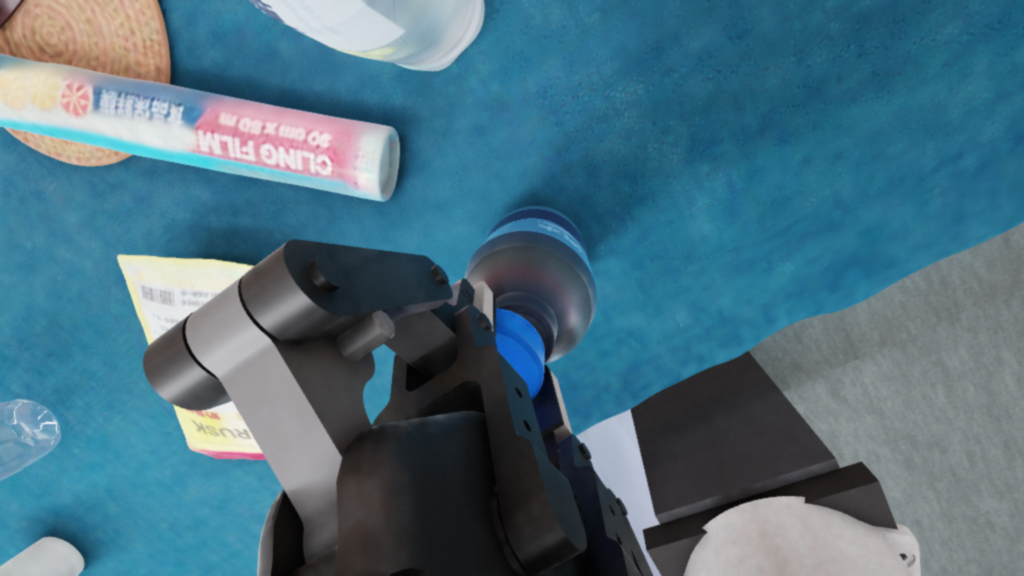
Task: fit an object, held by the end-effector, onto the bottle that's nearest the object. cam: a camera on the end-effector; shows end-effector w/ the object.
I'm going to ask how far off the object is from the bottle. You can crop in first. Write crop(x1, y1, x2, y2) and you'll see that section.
crop(400, 260, 600, 460)
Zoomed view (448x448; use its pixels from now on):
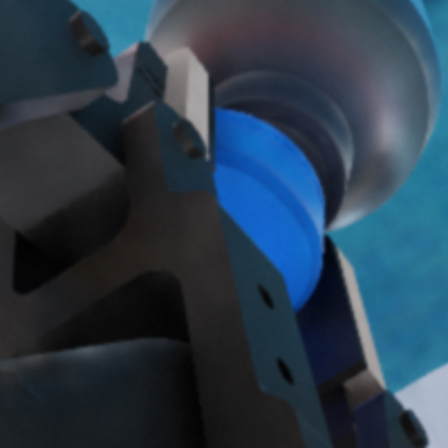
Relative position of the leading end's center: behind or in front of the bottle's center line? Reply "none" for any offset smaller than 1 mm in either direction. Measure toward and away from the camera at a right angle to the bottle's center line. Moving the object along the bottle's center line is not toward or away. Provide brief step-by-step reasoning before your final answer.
Leading end at [220, 202], bottle at [260, 184]
Gap along the axis ≈ 3.7 mm
Pushed straight on, it lands at [223, 191]
Its miss has a component of 16.4 px away from the viewer
Scale that way ≈ 5.48 px/mm
Offset = 16.4 / 5.48 = 3.0 mm
Final answer: Behind
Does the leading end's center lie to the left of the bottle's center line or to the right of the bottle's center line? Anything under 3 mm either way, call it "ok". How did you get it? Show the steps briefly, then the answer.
Leading end at [220, 202], bottle at [260, 184]
Gap along the axis ≈ 3.7 mm
Pushed straight on, it lands at [223, 191]
Its miss has a component of 34.3 px to the left
Scale that way ≈ 6.13 px/mm
Offset = 34.3 / 6.13 = 5.6 mm
Final answer: Left
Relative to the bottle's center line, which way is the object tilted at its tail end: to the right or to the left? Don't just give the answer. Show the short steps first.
Leading end at [220, 202]
10 mm back along its center line: [215, 237]
If it were straight, that would be at [211, 232]
The difference has a component of 4.9 px to the right
At about 6.61 px/mm, that's 4.9 / 6.61 = 0.7 mm
Its tail end leans asin(0.7 / 10) = 4° that way, so its leading end points to the left
Final answer: Right
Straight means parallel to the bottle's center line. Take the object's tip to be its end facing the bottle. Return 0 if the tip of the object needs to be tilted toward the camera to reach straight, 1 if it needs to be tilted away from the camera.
1
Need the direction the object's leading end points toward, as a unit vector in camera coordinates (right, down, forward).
[0.05, -0.40, 0.91]
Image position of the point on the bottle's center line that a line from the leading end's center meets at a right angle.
[258, 195]
